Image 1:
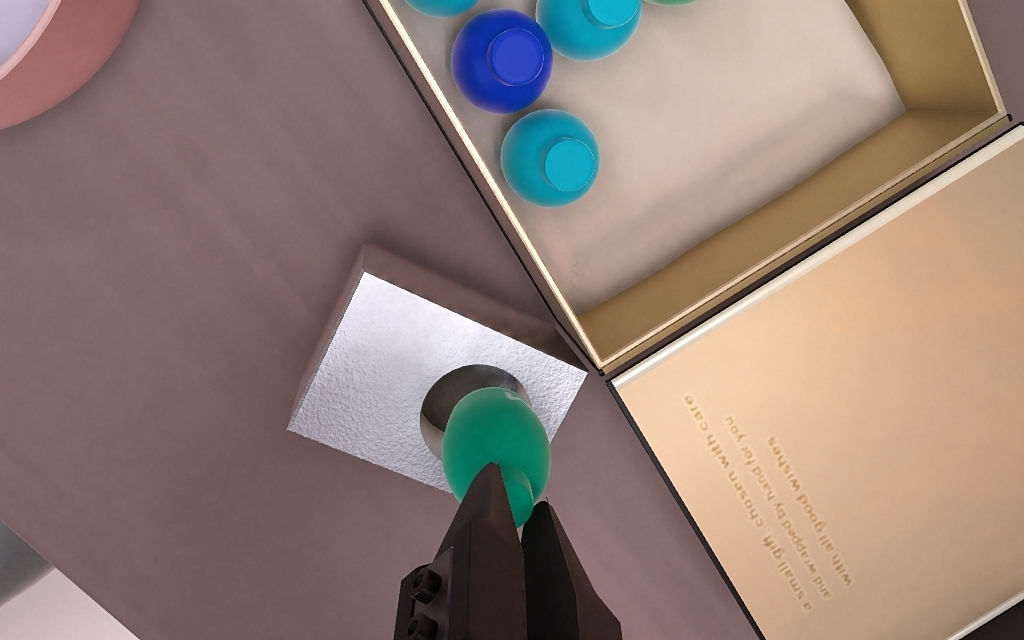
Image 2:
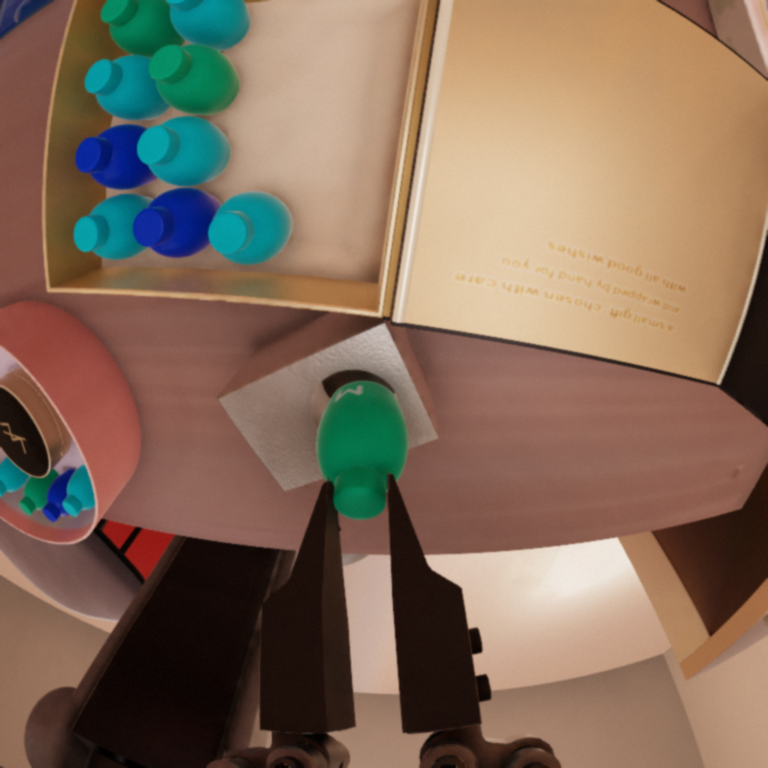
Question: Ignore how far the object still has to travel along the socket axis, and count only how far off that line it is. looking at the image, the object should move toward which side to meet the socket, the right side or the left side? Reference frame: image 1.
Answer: the left side
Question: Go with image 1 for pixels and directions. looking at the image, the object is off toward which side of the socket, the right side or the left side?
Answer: the right side
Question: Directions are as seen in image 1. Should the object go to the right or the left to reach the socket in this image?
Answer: The left
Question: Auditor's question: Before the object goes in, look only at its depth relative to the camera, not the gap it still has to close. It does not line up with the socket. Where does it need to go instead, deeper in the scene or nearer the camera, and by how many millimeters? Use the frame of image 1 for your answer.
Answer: Nearer the camera, 2 mm
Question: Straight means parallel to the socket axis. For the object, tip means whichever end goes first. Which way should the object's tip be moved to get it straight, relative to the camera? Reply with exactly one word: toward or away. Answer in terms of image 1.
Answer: away
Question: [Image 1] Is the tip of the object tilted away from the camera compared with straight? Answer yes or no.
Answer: no
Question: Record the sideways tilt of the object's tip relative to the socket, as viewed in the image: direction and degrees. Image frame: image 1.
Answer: Right, 5°
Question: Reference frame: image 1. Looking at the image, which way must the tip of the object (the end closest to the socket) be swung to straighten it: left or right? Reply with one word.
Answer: left
